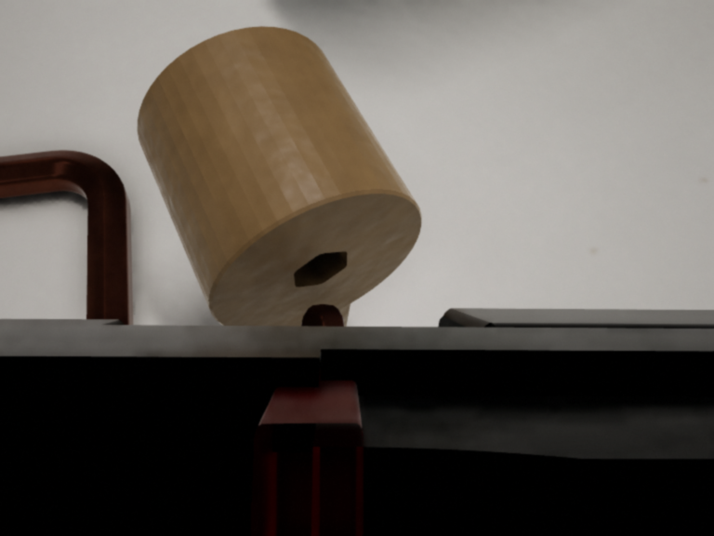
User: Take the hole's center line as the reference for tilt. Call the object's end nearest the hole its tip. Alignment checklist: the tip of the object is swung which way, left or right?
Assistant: right
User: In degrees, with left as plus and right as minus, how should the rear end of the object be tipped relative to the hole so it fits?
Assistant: -28°
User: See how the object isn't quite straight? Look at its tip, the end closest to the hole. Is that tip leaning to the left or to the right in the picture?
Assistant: Right
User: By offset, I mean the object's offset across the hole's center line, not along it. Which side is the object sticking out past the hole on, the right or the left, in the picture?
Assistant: left
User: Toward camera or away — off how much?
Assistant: 3 mm away from the camera.
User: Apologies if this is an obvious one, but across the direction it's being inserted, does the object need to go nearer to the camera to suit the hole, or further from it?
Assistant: nearer
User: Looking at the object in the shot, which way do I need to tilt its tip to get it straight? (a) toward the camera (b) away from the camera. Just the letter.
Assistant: b
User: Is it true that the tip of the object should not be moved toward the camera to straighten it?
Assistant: Yes
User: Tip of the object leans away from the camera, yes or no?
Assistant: No
